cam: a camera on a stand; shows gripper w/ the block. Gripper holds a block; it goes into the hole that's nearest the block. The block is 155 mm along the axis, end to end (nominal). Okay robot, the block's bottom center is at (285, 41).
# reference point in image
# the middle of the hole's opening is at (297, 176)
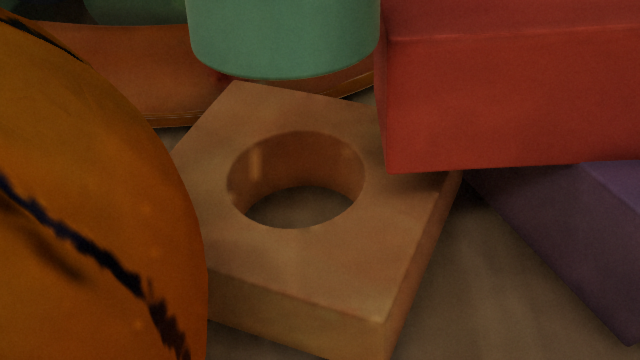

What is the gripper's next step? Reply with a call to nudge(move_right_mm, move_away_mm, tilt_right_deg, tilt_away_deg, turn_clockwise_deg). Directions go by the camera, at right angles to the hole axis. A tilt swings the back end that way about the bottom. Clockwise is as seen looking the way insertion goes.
nudge(-0.5, 18.9, -2, -7, 0)
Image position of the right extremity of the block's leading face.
(378, 35)
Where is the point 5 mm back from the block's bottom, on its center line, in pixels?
(284, 17)
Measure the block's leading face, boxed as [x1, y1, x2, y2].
[192, 7, 379, 83]
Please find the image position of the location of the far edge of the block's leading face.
(282, 7)
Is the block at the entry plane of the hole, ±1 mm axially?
no
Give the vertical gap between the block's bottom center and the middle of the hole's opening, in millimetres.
52.0
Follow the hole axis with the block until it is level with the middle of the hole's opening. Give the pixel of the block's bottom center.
(303, 225)
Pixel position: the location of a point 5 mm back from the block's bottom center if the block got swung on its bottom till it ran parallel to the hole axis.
(283, 18)
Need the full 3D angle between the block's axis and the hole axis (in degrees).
7
